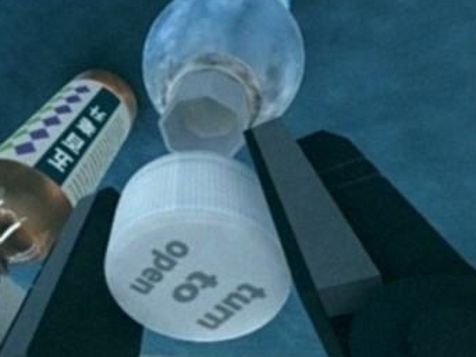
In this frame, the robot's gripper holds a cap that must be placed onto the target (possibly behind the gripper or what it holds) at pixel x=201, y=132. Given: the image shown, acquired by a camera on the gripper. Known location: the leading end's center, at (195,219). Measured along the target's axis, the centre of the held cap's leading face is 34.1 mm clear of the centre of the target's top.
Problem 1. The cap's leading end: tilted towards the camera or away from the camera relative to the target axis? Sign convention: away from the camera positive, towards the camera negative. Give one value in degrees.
11
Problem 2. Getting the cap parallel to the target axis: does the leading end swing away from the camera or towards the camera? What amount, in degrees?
11° towards
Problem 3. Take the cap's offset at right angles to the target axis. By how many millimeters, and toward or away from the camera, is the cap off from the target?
2.4 mm toward the camera.
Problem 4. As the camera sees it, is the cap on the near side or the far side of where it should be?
the near side
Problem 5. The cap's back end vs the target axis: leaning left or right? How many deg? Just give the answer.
7° right
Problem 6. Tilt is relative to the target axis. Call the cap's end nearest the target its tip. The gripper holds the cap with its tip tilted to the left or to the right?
The tip is tilted to the left.
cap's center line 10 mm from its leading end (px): (194,255)
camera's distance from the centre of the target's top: 9.3 cm
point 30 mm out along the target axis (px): (180,207)
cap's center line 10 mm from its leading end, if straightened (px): (186,261)
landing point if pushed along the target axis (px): (215,128)
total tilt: 13°
